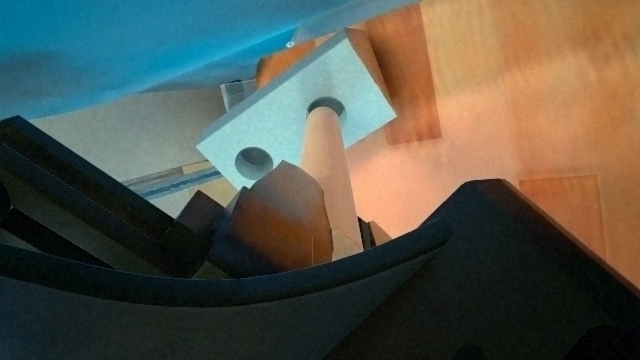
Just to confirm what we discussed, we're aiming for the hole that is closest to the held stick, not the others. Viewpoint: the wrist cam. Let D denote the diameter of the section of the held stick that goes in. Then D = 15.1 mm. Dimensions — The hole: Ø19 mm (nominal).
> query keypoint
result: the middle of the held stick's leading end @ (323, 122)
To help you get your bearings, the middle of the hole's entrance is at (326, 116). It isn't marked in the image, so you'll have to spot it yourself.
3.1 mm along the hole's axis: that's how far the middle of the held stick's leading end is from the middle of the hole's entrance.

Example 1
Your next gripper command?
Tilt the held stick's rear end 10 degrees away from the viewer, pivoting on its leading end. Move the held stick 1.7 mm to the right and 1.8 mm toward the viewer. Then push it straight in.
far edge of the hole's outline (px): (327, 135)
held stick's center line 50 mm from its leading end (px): (324, 157)
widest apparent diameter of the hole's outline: 41 px
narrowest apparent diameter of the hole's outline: 38 px
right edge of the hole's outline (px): (346, 114)
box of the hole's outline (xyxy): [305, 96, 346, 134]
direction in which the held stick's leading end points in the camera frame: [0.00, -0.37, 0.93]
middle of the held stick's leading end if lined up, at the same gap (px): (326, 118)
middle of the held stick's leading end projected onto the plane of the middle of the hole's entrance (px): (322, 120)
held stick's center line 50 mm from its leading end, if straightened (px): (325, 179)
